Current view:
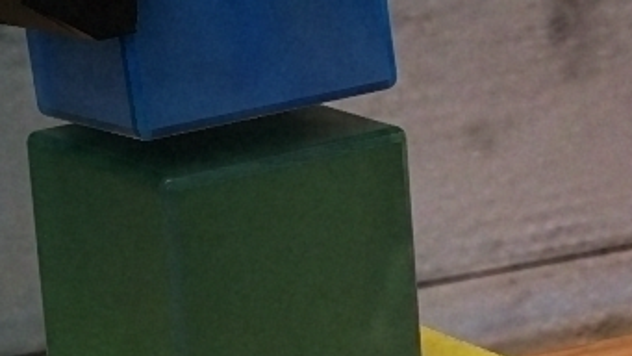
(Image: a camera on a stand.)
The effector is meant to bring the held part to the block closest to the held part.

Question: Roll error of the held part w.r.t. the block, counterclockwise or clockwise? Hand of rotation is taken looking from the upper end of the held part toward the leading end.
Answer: Clockwise
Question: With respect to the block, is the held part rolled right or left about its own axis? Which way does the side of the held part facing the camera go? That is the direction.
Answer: Left
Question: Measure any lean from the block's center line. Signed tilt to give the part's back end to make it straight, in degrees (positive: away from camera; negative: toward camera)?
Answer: -5°
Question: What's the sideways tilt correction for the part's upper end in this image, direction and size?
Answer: Right, 4°
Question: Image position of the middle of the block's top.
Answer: [214, 128]
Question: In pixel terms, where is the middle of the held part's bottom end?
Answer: [216, 103]
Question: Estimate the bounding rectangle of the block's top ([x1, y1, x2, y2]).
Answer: [19, 80, 411, 181]
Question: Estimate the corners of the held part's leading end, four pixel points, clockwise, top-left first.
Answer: [35, 118], [285, 66], [403, 88], [139, 144]
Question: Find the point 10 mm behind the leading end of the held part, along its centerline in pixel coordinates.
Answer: [201, 7]
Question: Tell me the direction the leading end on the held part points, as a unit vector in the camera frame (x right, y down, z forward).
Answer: [0.12, 0.96, 0.23]
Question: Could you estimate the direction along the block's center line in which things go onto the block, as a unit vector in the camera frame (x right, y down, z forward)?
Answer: [0.05, 0.95, 0.30]
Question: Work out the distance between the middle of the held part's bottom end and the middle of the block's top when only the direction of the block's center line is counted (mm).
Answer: 2.6
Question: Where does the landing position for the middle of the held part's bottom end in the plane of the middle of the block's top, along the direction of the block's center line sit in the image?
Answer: [218, 128]
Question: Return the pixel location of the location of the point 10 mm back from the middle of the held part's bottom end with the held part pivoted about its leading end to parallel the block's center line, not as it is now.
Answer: [208, 8]
